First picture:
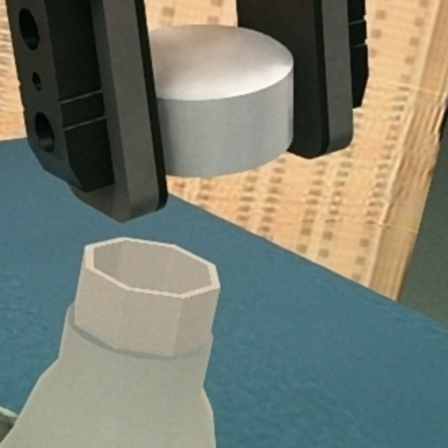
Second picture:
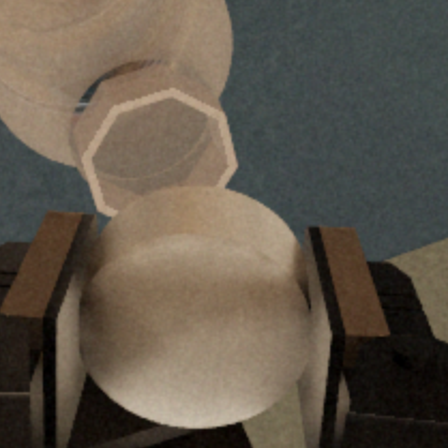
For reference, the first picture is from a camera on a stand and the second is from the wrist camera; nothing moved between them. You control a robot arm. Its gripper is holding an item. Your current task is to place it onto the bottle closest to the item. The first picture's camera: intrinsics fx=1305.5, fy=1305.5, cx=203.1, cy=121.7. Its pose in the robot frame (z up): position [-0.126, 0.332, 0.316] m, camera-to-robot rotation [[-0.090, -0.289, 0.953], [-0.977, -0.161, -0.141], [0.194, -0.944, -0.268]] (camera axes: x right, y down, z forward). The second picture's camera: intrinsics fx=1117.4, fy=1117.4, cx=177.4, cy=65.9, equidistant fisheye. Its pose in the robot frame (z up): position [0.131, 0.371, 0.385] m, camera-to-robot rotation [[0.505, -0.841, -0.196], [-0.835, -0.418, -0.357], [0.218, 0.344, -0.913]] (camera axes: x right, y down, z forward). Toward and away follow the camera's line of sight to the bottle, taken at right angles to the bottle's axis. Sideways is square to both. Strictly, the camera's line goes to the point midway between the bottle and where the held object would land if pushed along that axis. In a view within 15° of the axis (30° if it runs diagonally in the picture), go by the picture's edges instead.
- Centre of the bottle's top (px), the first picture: (152, 266)
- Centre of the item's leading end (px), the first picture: (199, 134)
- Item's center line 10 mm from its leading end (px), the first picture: (198, 78)
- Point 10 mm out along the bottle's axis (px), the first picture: (162, 212)
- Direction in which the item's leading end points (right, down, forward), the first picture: [0.02, 0.91, 0.42]
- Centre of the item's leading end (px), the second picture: (197, 283)
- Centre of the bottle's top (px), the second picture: (161, 162)
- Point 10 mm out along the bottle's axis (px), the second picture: (174, 191)
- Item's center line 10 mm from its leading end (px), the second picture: (194, 323)
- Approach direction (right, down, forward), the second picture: [-0.22, -0.34, 0.91]
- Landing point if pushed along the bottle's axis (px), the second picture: (158, 197)
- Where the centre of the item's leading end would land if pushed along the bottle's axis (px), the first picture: (169, 281)

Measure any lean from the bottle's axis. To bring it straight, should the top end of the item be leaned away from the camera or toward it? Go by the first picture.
Lean it 10.0 degrees away from the camera.

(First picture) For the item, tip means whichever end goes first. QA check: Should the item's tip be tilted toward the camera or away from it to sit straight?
The tip should be tilted 10.0° toward the camera.

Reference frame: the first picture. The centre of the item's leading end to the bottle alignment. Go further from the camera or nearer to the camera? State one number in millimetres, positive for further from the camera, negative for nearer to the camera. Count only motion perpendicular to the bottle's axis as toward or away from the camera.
5.0

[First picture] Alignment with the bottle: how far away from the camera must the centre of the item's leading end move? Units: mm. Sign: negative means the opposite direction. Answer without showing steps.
5.0

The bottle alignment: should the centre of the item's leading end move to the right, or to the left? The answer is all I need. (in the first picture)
Left

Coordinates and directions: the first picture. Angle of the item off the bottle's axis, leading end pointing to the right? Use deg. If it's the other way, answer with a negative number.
11.9

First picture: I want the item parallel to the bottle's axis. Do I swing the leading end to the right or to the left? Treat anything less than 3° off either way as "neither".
Left
